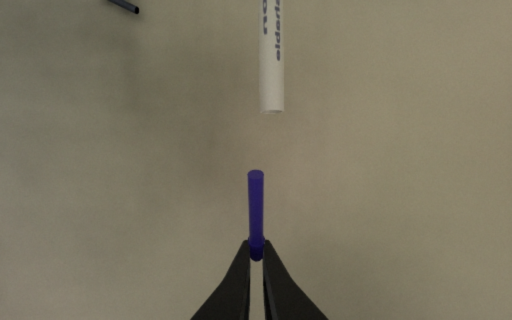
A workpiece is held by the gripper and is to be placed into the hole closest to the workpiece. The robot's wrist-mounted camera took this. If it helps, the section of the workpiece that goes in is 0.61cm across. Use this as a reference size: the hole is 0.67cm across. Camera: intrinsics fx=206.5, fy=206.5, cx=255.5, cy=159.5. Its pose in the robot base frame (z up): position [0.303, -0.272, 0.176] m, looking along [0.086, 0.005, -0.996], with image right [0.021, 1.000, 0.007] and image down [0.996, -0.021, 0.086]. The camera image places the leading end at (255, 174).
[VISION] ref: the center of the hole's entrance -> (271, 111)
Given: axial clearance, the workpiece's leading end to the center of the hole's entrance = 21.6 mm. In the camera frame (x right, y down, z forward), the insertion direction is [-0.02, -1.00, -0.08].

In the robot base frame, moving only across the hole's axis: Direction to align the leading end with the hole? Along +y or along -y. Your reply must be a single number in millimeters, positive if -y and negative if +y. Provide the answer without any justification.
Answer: -6.0

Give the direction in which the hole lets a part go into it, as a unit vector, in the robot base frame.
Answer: [-1.00, 0.00, -0.01]

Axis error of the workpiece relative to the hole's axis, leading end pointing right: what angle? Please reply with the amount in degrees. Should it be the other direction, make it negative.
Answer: +2

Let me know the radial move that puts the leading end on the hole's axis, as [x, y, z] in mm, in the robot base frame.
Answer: [0.0, 6.0, 2.9]

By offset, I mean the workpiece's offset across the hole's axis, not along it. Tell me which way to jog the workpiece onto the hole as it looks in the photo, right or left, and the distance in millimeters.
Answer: Right, 6.1 millimeters

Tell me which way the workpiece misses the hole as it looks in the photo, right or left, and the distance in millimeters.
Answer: Left, 6.1 millimeters

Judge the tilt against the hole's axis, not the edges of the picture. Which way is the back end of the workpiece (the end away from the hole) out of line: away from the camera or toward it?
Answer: Away from the camera

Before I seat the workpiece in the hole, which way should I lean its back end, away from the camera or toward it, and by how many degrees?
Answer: Toward the camera, by 28 degrees.

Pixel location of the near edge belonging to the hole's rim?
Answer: (272, 110)

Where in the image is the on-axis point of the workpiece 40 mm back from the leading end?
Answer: (256, 244)

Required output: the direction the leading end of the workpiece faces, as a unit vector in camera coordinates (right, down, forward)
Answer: [-0.01, -0.85, -0.53]

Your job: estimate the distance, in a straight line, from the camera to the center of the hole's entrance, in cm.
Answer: 7.2 cm

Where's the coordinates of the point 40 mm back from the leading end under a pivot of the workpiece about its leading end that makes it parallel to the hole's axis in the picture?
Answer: (257, 279)

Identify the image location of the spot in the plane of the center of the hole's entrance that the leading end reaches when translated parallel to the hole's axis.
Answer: (254, 113)
